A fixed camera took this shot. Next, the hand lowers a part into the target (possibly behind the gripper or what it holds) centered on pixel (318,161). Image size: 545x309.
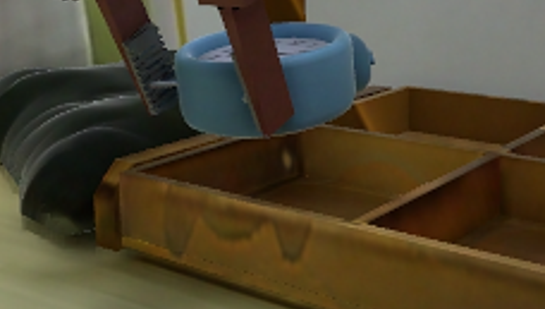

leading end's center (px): (270, 113)
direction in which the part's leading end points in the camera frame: [0.09, 0.97, 0.23]
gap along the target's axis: 19.8 mm
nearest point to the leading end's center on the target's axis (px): (317, 122)
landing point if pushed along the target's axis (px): (271, 151)
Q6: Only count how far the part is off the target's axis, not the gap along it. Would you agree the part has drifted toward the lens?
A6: No
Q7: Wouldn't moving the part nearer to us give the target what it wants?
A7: Yes
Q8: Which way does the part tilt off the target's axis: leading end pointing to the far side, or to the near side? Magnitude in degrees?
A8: far side, 5°
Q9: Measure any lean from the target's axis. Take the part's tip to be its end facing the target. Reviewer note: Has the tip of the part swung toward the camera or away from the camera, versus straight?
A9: The tip has swung 5° away from the camera.
